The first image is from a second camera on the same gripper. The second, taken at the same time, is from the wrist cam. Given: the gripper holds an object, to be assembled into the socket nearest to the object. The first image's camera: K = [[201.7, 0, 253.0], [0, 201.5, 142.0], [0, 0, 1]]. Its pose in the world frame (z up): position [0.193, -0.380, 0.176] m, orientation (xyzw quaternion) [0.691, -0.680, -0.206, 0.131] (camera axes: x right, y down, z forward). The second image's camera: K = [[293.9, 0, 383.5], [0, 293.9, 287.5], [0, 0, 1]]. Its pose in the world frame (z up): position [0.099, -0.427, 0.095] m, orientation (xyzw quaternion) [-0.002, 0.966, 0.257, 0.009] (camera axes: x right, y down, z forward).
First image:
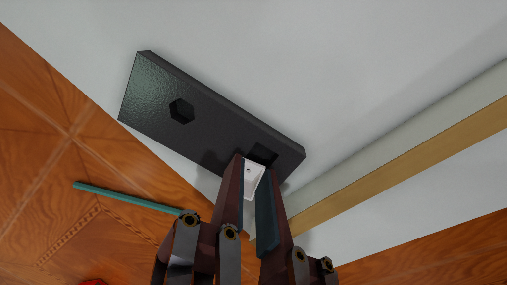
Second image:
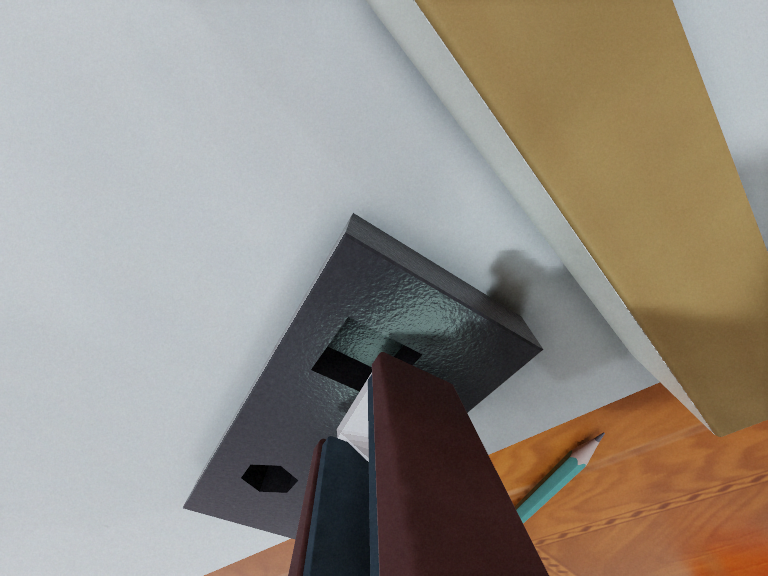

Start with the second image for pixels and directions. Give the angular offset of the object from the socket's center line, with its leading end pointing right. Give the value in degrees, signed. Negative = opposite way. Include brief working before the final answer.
Leading end at [390, 408]
10 mm back along its center line: [400, 442]
If it were straight, that would be at [390, 444]
The difference has a component of 10.0 px right
At about 4.18 px/mm, that's 10.0 / 4.18 = 2.4 mm
Its rear end leans asin(2.4 / 10) = 14° that way, so its leading end points left
Final answer: -14
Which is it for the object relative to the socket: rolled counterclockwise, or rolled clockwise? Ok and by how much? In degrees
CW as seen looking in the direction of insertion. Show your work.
Across its leading end, its midline runs from [353, 401] to [423, 415]
Matched to the socket, that would run from [355, 399] to [422, 416]
So it's rolled about 4° counterclockwise
Final answer: Counterclockwise, 4 deg
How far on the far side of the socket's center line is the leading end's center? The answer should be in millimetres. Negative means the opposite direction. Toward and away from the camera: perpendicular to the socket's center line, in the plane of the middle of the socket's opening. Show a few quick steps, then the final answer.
The second image: leading end at [390, 408], socket at [365, 362]
The first image: leading end at [247, 169], socket at [260, 158]
Let g be the gap along the axis, d the offset away from the second image's camera, and s the offset to the right in the second image
s ≈ 7.4 mm
In the second image it looks 11.4 mm out along the axis: 0.7 g + 0.72 d - 0.05 s = 11.4
In the first image it looks -8.9 mm across the axis (right is positive): -1.0 d + 0.07 s = -8.9
Solving: g = 7.1 mm, d = 9.4 mm
Final answer: 9.4
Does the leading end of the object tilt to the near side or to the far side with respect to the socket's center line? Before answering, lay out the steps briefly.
Leading end at [390, 408]
10 mm back along its center line: [400, 442]
If it were straight, that would be at [390, 444]
The difference has a component of 1.1 px to the near side
At about 2.54 px/mm, that's 1.1 / 2.54 = 0.4 mm
Its rear end leans asin(0.4 / 10) = 2° that way, so its leading end points to the far side
Final answer: Far side
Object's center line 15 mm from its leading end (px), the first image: [245, 184]
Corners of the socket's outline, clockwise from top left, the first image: [256, 141], [279, 155], [263, 173], [242, 161]
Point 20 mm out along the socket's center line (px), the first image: [258, 172]
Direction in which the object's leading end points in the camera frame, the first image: [0.07, -0.66, 0.75]
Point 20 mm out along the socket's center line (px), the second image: [358, 429]
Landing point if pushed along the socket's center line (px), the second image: [390, 387]
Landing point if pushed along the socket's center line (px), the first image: [248, 164]
